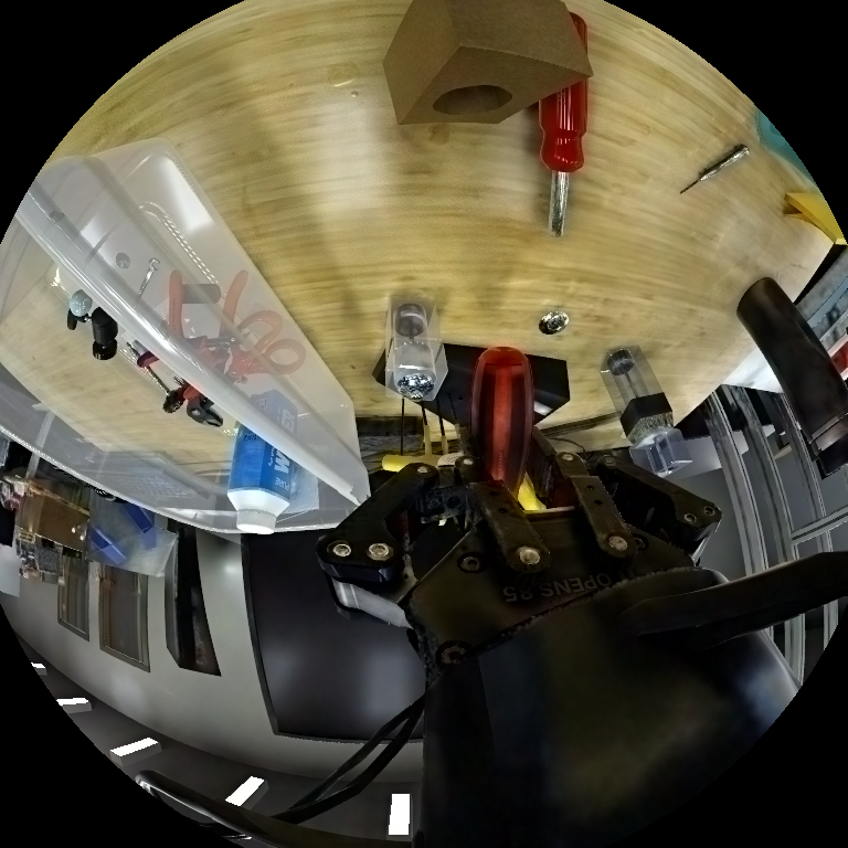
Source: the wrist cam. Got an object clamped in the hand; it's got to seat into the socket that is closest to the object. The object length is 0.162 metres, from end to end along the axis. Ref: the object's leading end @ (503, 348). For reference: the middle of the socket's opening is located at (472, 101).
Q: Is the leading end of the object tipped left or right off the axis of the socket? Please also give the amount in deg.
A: right, 6°
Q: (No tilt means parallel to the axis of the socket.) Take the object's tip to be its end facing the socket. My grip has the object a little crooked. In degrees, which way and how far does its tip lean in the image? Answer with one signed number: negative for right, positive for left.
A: -6°
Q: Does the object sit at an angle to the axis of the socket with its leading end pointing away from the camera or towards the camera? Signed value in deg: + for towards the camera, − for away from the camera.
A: -9
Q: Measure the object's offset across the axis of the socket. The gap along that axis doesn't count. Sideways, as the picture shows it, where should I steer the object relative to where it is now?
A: Further right
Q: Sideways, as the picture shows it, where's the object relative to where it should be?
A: Too far left
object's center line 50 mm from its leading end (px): (500, 446)
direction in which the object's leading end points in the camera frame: [-0.06, -0.91, -0.41]
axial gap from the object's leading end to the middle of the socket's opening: 111.3 mm
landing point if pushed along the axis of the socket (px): (460, 104)
